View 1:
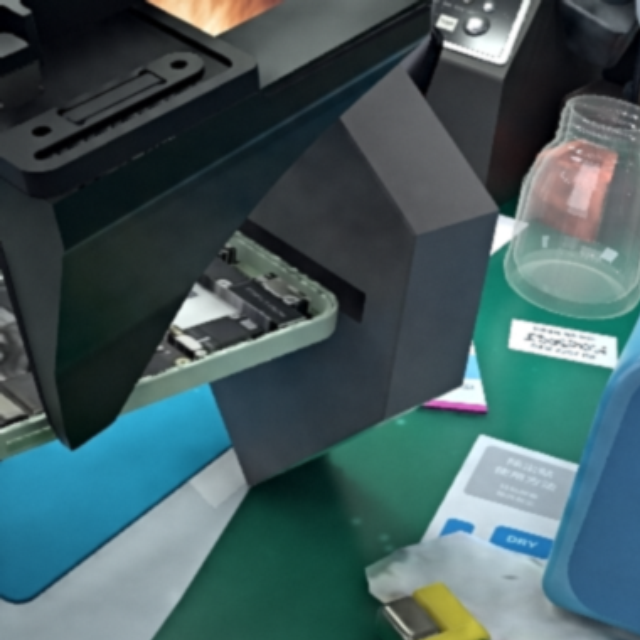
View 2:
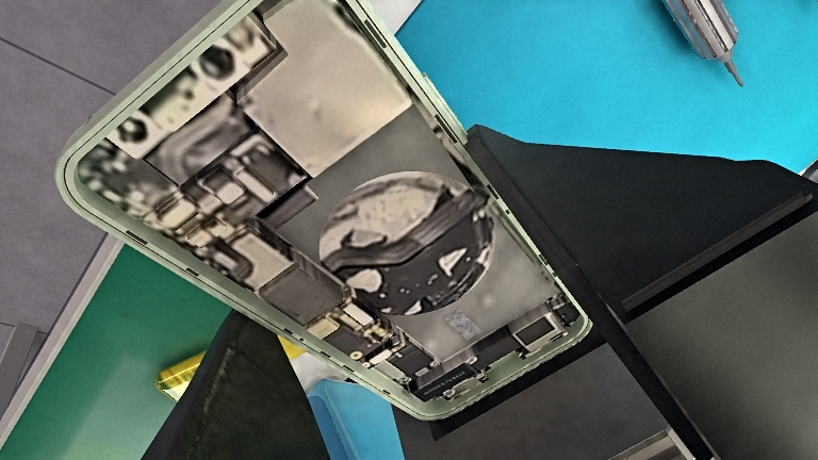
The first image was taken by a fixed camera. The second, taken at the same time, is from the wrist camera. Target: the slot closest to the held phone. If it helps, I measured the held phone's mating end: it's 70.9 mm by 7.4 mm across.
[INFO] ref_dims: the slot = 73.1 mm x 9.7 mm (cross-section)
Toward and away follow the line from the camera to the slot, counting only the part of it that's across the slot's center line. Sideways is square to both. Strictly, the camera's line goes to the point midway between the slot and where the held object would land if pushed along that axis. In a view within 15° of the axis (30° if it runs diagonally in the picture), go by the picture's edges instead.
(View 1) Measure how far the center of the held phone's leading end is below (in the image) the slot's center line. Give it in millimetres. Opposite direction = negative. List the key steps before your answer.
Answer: Leading end at [268, 262], slot at [275, 252]
Gap along the axis ≈ 2.3 mm
Pushed straight in, it lands at [275, 260]
Its miss has a component of 7.7 px toward the bottom of the picture
Scale that way ≈ 3.54 px/mm
Offset = 7.7 / 3.54 = 2.2 mm
Answer: 2.2
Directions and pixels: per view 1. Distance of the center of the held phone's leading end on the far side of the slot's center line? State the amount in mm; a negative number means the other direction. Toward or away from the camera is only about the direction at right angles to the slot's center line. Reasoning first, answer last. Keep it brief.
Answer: View 1: leading end at [268, 262], slot at [275, 252]
View 2: leading end at [509, 372], slot at [515, 380]
Let g be the gap along the axis, d the offset away from view 1's camera, and s the offset downward in view 1
s ≈ 2.2 mm
In view 1 it looks 2.6 mm out along the axis: 0.8 g + 0.61 d = 2.6
In view 2 it looks -0.5 mm across the axis (down is positive): -0.95 d + 0.3 s = -0.5
Solving: g = 2.3 mm, d = 1.2 mm
Answer: 1.2
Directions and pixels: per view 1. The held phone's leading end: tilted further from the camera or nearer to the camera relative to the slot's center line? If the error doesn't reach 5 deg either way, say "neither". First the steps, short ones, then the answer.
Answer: Leading end at [268, 262]
50 mm back along its center line: [117, 306]
If it were straight, that would be at [115, 306]
The difference has a component of 2.1 px nearer to the camera
At about 2.07 px/mm, that's 2.1 / 2.07 = 1.0 mm
Its tail end leans asin(1.0 / 50) = 1° that way, so its leading end points further from the camera
Answer: neither
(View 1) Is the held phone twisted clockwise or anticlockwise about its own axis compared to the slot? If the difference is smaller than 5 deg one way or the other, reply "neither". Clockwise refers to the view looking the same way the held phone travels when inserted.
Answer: neither
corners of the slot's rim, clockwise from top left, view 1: [196, 185], [366, 294], [361, 324], [193, 214]
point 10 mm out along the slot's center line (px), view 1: [247, 259]
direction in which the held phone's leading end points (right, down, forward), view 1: [0.61, -0.27, 0.74]
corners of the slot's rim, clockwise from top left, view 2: [427, 418], [599, 317], [614, 338], [434, 441]
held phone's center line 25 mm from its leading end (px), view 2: [477, 343]
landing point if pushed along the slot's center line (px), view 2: [511, 375]
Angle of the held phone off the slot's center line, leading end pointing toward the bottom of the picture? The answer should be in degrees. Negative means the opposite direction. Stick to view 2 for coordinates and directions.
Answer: -1
